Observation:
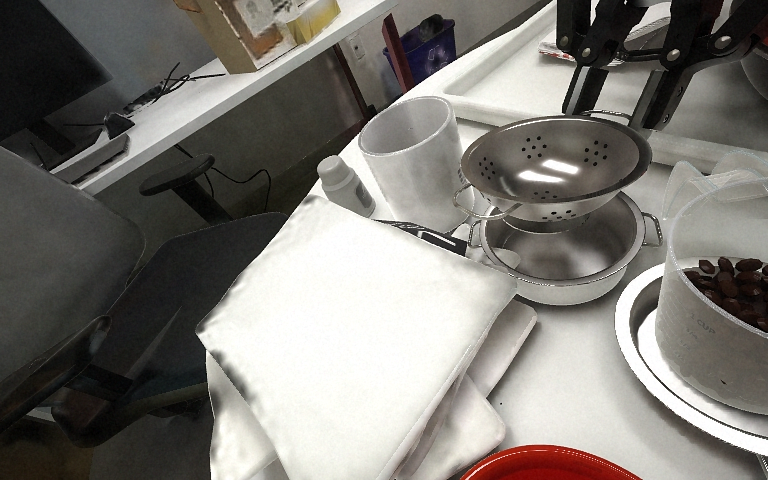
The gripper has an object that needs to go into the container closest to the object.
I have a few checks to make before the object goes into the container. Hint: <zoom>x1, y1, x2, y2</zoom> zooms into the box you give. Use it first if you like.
<zoom>400, 90, 690, 380</zoom>
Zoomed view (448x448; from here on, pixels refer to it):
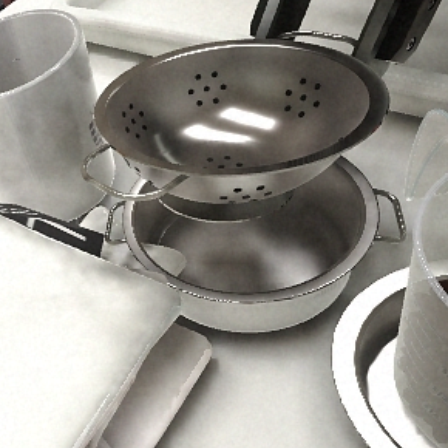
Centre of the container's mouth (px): [237, 207]
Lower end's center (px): [220, 180]
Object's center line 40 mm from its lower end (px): [225, 97]
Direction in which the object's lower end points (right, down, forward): [0.26, 0.73, 0.63]
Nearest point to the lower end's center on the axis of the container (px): [237, 184]
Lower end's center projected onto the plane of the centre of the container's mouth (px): [221, 202]
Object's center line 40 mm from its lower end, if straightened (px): [216, 106]
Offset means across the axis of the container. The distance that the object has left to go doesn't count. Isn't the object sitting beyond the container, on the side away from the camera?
Yes
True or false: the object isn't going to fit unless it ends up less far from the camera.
True
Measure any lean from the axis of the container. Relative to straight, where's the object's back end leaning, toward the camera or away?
It's leaning away from the camera.
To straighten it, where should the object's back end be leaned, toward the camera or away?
It should be leaned toward the camera.
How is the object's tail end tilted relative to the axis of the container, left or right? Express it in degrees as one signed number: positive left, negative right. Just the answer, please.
-4
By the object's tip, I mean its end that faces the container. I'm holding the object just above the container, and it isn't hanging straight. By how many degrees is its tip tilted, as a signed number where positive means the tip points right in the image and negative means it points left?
-4°
